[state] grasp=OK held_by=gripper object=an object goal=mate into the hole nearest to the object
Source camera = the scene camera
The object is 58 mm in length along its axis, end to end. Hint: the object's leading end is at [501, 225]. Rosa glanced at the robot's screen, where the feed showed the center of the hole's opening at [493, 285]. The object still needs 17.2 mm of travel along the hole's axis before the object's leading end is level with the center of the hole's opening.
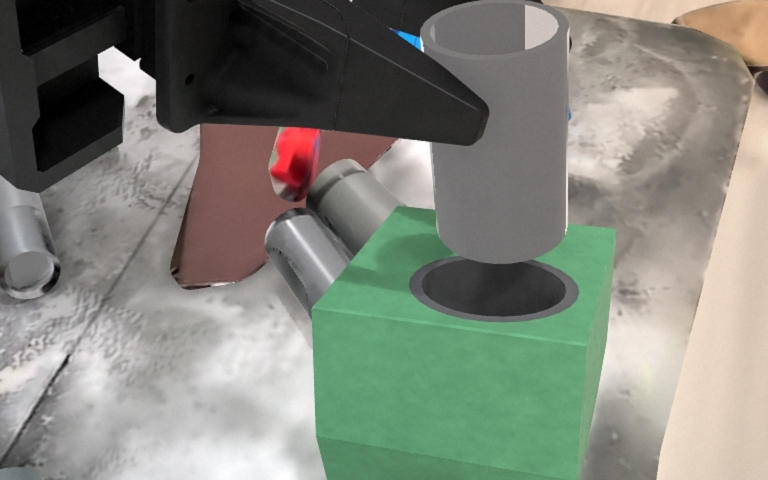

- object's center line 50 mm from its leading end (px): [495, 57]
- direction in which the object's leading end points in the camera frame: [0.10, 0.79, 0.60]
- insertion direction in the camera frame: [0.00, 0.92, 0.39]
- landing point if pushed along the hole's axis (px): [499, 283]
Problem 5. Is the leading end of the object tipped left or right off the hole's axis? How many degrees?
right, 4°
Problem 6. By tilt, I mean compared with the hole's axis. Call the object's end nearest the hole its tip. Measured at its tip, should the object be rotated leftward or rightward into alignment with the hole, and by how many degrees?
Leftward, 4°
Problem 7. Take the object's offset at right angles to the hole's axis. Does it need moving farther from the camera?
No.
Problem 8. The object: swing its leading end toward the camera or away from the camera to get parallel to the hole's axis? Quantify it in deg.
toward, 15°
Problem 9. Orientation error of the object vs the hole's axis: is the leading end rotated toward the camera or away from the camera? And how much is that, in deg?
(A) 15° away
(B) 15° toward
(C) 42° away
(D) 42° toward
A
